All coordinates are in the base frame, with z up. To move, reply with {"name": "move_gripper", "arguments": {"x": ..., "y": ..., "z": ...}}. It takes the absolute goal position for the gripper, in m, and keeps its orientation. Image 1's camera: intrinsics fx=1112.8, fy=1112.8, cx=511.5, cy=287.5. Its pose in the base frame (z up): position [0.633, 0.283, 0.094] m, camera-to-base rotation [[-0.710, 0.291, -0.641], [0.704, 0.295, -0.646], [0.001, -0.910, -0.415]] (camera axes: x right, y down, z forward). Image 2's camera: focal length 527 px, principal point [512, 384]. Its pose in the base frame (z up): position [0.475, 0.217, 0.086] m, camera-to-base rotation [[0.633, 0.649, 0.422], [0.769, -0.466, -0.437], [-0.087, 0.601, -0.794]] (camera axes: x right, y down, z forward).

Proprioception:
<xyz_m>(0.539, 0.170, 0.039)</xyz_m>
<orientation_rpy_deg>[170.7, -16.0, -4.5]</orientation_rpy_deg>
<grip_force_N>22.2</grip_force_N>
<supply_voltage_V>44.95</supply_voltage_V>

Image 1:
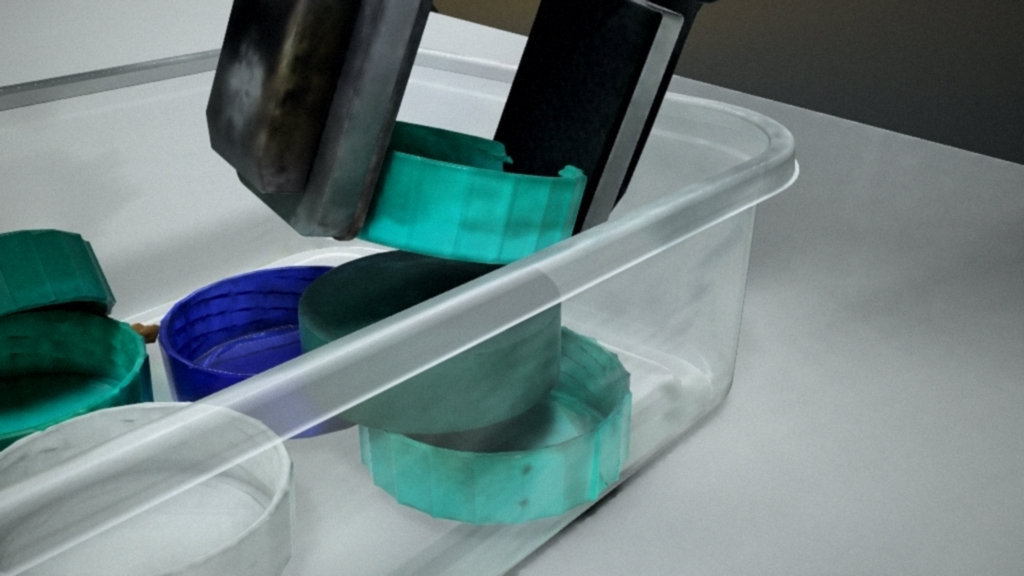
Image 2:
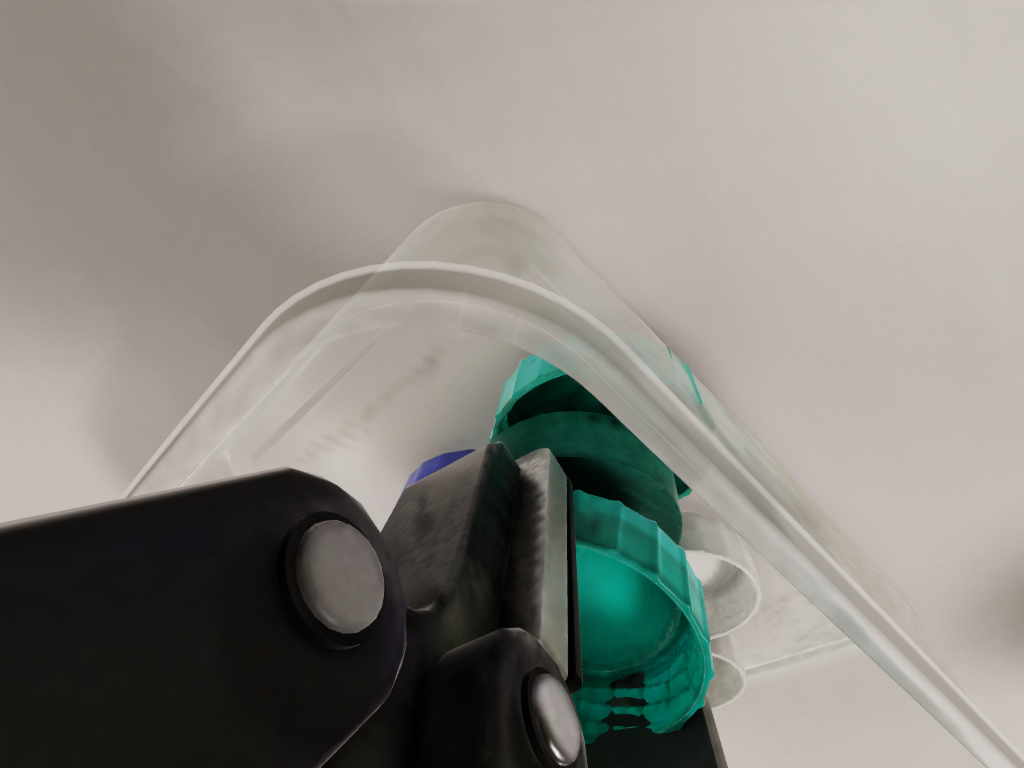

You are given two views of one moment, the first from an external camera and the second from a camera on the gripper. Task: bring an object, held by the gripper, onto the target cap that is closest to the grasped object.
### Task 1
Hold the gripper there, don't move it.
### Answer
{"name": "move_gripper", "arguments": {"x": 0.539, "y": 0.170, "z": 0.039}}
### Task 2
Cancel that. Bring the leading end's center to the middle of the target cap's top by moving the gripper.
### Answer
{"name": "move_gripper", "arguments": {"x": 0.539, "y": 0.170, "z": 0.028}}
